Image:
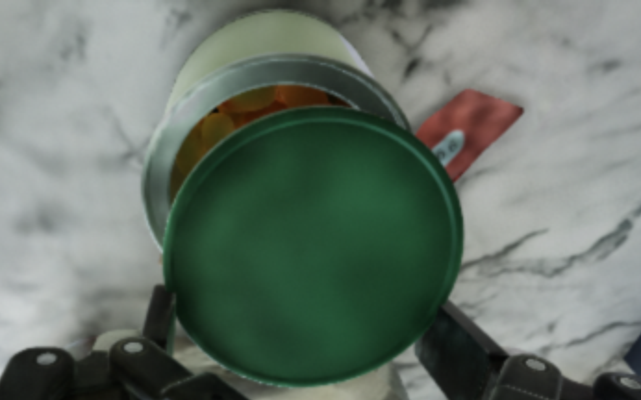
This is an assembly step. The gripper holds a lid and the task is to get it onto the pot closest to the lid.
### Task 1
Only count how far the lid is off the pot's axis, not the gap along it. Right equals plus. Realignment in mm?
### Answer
-7.7 mm

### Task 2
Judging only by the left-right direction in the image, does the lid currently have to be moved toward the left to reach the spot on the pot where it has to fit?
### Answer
Yes

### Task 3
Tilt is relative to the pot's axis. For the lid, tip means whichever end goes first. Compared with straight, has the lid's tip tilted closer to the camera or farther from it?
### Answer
Farther from the camera.

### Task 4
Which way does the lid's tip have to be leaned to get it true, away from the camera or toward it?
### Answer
Toward

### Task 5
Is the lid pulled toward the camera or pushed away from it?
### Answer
pushed

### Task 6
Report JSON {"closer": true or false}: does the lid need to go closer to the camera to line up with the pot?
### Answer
{"closer": true}

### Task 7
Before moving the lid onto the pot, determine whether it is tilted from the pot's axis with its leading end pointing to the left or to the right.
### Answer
Left

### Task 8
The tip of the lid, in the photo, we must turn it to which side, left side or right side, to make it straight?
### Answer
right
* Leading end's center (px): x=308, y=259
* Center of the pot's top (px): x=275, y=202
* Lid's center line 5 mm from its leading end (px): x=311, y=266
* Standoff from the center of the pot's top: 15.0 mm
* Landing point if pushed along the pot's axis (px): x=303, y=232
